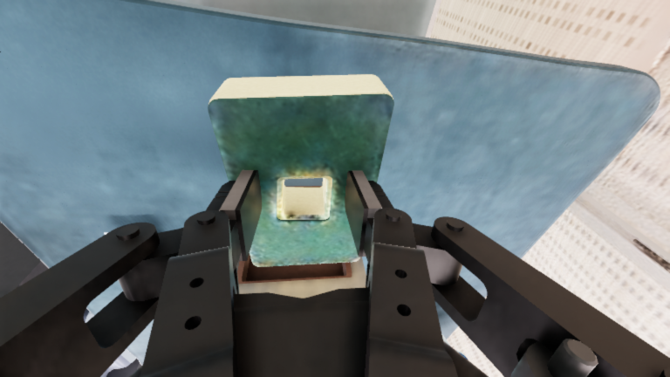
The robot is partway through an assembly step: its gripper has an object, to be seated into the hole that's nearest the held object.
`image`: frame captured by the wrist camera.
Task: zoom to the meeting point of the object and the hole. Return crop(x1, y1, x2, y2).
crop(160, 0, 530, 370)
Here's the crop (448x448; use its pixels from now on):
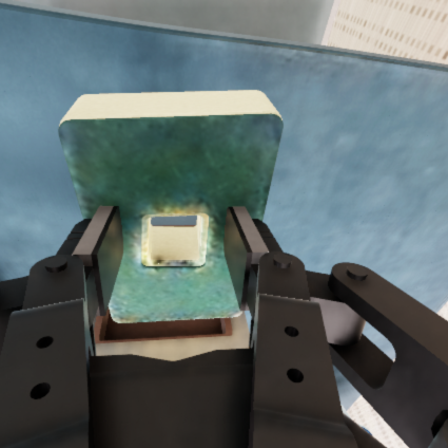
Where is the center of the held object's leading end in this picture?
(178, 300)
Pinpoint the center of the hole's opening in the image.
(164, 315)
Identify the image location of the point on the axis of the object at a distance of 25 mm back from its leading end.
(177, 270)
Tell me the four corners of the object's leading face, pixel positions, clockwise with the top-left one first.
(121, 284), (231, 280), (238, 318), (115, 324)
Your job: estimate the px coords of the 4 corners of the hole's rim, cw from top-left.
(106, 297), (220, 293), (226, 333), (98, 341)
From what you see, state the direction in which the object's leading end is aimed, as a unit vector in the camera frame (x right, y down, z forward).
[-0.05, 0.78, 0.63]
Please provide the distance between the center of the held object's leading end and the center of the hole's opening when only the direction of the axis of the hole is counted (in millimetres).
17.1 mm
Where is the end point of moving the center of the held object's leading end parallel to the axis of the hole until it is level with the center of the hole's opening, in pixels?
(177, 318)
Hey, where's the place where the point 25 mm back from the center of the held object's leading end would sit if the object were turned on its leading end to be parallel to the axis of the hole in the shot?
(178, 270)
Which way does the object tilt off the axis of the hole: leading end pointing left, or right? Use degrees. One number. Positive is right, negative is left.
1
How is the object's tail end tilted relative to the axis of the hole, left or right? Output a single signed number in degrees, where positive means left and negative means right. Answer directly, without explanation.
1
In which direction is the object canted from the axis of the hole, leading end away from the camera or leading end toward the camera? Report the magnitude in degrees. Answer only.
0°
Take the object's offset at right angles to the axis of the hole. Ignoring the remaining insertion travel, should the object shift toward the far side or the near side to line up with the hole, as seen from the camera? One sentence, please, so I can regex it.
It should shift toward the far side.
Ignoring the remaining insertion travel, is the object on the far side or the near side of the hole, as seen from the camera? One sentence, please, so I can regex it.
It is on the near side.
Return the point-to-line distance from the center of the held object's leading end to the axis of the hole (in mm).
8.7 mm
